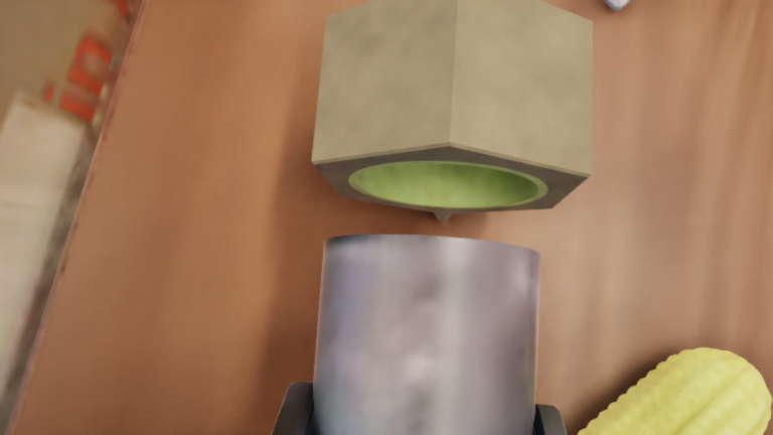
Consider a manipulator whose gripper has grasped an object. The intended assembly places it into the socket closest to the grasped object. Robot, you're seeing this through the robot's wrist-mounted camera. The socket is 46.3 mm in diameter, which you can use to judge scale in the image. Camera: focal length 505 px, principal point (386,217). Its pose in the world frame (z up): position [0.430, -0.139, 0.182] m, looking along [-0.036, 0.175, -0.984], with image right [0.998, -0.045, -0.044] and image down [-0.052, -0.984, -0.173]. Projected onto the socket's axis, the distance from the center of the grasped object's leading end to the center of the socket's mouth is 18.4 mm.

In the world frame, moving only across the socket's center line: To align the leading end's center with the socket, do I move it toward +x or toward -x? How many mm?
+x, 4 mm
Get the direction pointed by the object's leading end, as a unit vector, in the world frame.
[0.12, 0.99, 0.00]
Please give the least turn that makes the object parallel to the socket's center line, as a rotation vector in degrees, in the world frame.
[0, 0, 0]
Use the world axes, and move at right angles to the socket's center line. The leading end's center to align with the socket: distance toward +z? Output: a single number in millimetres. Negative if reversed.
-21
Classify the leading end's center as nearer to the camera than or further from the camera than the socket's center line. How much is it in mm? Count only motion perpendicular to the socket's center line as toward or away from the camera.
Nearer, 21 mm
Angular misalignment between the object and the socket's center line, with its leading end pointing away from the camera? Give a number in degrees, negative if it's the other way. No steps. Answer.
0
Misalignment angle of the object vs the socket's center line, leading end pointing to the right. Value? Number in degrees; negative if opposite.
0
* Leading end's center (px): (430,250)
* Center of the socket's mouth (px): (445,189)
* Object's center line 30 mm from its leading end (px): (421,397)
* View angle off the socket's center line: 77°
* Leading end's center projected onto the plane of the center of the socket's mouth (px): (435,166)
